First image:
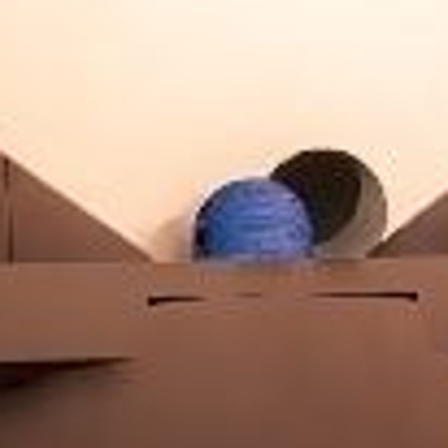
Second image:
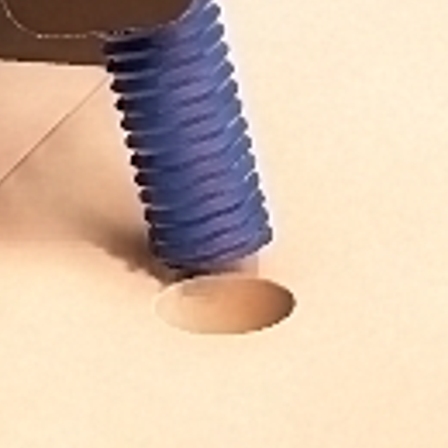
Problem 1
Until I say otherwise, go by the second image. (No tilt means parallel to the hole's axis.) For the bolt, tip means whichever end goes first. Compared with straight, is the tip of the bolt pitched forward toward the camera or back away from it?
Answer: The tip is pitched forward toward the camera.
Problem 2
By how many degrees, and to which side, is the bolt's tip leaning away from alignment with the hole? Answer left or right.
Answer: 11 degrees, right
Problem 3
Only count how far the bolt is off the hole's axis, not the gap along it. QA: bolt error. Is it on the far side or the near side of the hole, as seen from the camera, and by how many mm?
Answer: Far side, 5.0 mm
